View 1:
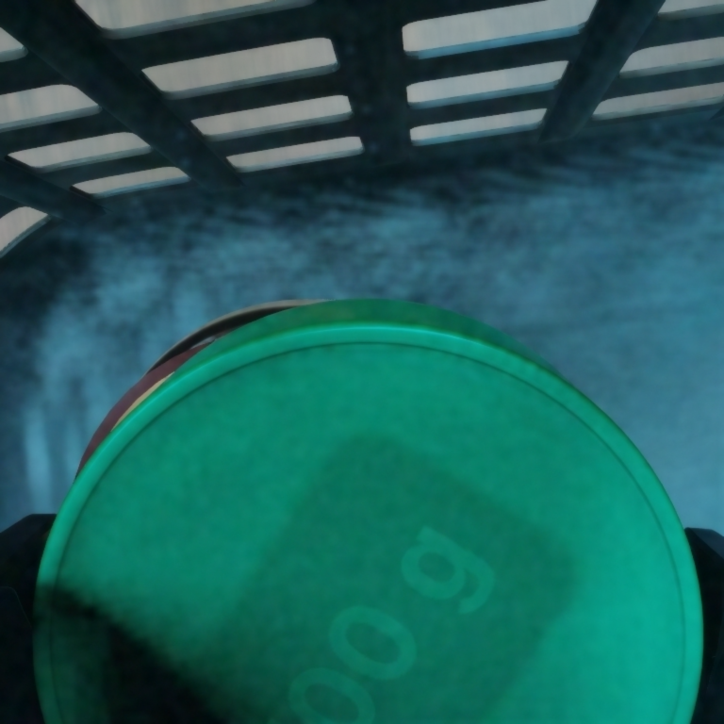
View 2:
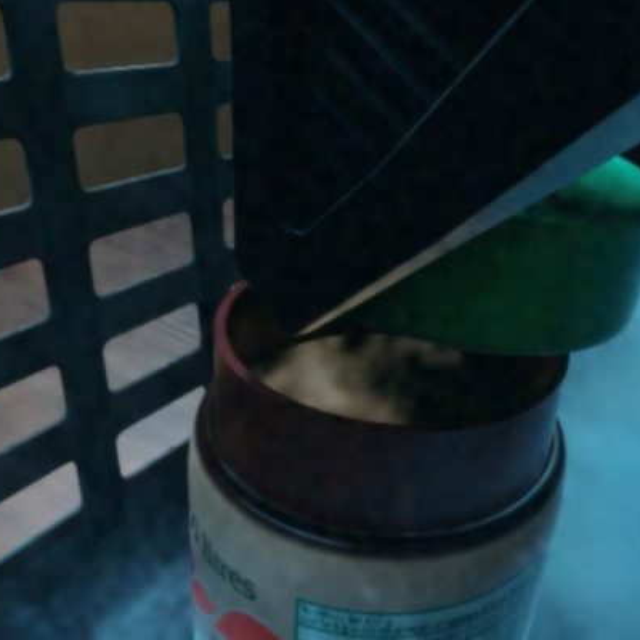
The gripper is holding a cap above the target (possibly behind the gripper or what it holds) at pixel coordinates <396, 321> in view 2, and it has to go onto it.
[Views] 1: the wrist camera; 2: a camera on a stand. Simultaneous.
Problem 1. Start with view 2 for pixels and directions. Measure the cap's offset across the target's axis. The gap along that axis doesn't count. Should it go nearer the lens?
Yes
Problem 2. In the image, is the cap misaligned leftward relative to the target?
No
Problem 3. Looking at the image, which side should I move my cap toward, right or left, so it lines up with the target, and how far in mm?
Left, 7.1 mm
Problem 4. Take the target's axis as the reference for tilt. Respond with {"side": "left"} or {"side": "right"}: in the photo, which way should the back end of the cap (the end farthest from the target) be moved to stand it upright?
{"side": "left"}
